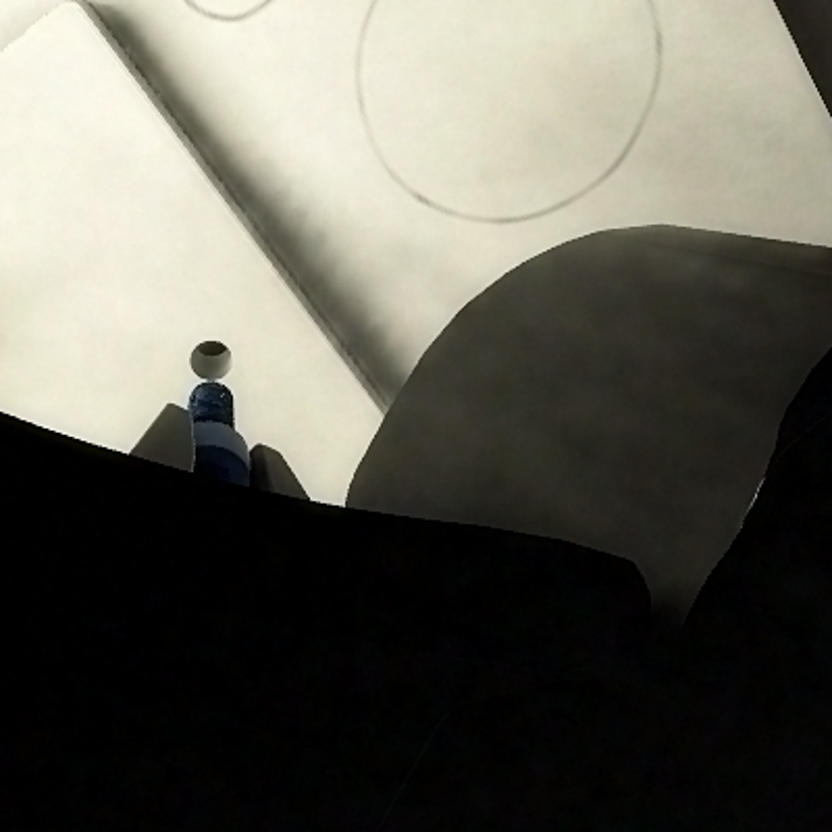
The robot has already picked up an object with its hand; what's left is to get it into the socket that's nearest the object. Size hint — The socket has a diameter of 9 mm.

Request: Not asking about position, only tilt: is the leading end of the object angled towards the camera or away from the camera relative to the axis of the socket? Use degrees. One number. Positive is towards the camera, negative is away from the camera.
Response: +1
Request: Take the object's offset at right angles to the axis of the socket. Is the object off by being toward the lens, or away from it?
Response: Toward the lens, 3.4 mm.
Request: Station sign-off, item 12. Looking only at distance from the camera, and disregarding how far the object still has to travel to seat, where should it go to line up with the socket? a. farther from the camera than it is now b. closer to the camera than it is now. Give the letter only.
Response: a
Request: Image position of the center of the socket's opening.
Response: x=211, y=360
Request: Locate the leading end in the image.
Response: x=211, y=400
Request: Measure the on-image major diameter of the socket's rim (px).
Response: 42
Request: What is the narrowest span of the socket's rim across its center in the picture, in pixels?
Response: 39
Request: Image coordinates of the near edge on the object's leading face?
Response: x=211, y=379
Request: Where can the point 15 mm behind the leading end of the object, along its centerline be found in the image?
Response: x=210, y=439
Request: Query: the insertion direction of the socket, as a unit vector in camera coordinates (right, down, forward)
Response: [0.00, -0.32, 0.95]
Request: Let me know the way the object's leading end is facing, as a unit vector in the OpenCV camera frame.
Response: [0.01, -0.34, 0.94]
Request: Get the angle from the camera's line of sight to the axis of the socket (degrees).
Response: 22
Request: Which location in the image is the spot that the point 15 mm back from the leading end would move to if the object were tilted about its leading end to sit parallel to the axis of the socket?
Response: x=210, y=438
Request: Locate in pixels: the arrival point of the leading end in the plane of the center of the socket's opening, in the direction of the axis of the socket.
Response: x=211, y=346
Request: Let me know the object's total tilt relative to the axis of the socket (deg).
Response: 1
